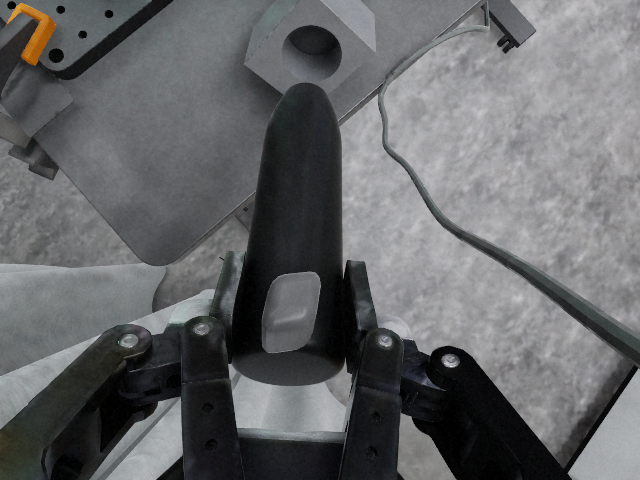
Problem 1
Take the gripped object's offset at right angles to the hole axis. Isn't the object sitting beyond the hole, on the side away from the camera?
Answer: No
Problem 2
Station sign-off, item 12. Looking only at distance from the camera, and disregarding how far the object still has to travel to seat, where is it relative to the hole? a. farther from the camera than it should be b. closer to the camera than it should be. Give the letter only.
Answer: b
